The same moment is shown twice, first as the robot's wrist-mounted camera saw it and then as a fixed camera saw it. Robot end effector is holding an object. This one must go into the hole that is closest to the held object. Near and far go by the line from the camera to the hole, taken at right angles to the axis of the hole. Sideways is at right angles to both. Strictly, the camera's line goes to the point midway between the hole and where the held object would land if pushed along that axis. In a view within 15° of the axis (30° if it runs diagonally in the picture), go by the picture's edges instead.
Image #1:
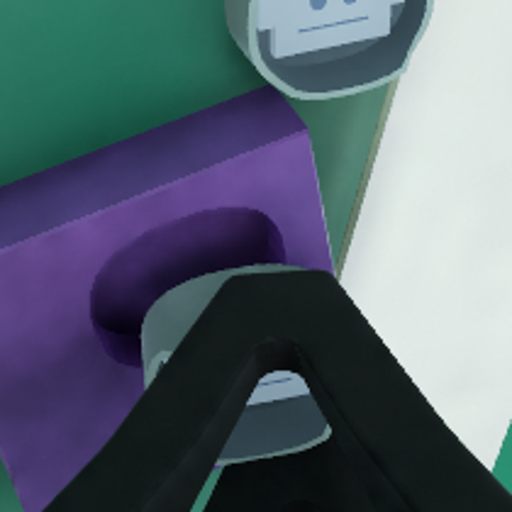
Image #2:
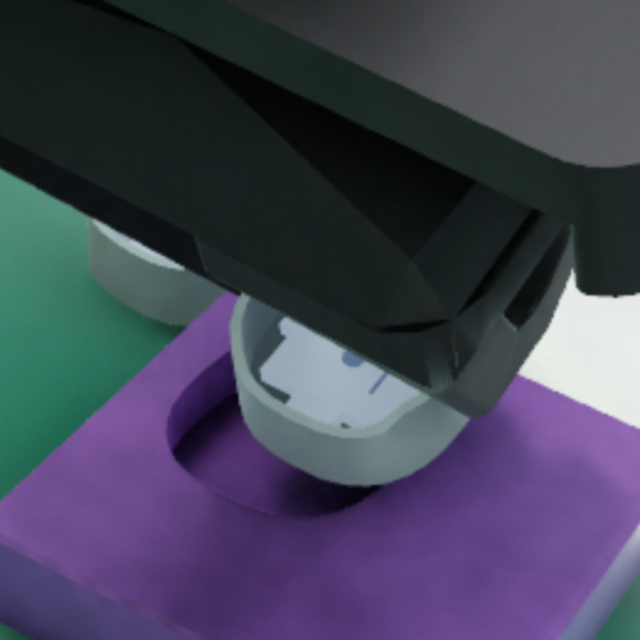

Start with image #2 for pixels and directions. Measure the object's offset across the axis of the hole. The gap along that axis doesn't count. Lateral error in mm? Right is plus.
7.2 mm

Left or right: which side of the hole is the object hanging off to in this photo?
right

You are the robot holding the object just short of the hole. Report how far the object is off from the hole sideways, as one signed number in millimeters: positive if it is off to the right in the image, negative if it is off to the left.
+7.2 mm

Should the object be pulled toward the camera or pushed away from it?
pulled

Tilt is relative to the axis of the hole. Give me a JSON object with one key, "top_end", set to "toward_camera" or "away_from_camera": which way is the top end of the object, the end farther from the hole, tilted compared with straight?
{"top_end": "toward_camera"}

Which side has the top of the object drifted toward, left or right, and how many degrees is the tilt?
Left, 7°

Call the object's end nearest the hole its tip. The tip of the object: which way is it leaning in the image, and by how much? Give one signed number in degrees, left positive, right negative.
-7°
